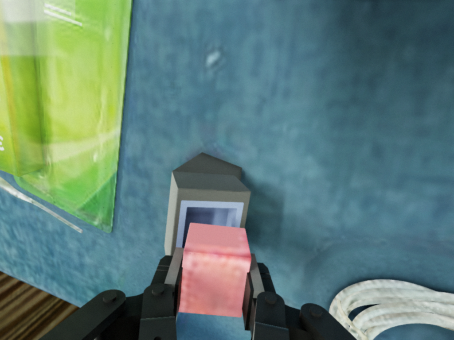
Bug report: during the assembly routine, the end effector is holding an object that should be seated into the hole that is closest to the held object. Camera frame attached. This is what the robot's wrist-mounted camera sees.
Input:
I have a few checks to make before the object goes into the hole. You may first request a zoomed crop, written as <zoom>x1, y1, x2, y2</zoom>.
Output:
<zoom>150, 180, 260, 290</zoom>
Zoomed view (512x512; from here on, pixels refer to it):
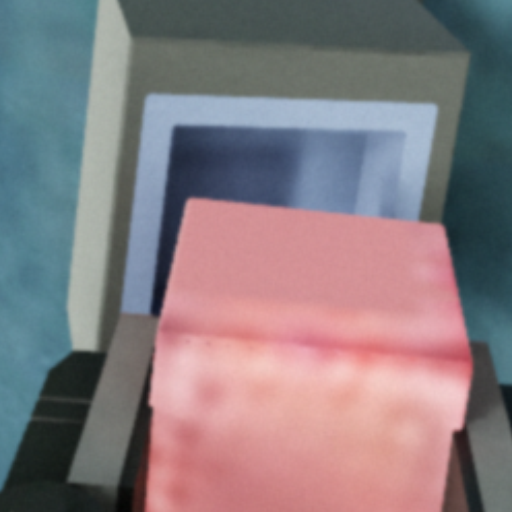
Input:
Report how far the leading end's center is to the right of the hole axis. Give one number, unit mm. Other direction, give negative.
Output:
-1.9
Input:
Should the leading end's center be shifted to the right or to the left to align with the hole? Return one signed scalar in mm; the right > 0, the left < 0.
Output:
1.9
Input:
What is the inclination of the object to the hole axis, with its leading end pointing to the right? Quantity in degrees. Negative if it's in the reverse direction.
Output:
13
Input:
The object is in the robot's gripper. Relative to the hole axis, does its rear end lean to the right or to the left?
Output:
Left
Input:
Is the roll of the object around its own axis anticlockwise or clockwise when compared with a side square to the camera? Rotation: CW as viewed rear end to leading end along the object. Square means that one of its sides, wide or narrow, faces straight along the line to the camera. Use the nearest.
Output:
Clockwise
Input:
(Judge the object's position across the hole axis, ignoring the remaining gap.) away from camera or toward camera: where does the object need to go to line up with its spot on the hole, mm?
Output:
toward camera, 1.4 mm
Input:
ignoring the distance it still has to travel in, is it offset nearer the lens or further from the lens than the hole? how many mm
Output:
further from the lens, 1.4 mm
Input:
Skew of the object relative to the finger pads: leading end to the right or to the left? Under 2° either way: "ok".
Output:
ok
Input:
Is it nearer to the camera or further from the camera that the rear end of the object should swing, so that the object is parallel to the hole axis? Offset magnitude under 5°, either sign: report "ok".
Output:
Further
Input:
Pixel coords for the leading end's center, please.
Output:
[300, 330]
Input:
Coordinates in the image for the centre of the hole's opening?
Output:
[276, 243]
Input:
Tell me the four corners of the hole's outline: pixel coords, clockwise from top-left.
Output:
[172, 124], [406, 131], [369, 350], [144, 356]
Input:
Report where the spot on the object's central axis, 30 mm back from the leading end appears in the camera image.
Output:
[297, 471]
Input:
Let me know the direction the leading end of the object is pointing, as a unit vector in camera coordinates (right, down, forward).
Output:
[-0.03, -0.25, 0.97]
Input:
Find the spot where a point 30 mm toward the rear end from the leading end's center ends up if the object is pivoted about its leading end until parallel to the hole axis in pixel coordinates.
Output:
[362, 472]
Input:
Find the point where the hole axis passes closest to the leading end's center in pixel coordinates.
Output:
[310, 316]
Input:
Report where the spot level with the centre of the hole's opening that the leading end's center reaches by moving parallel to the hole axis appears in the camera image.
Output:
[268, 255]
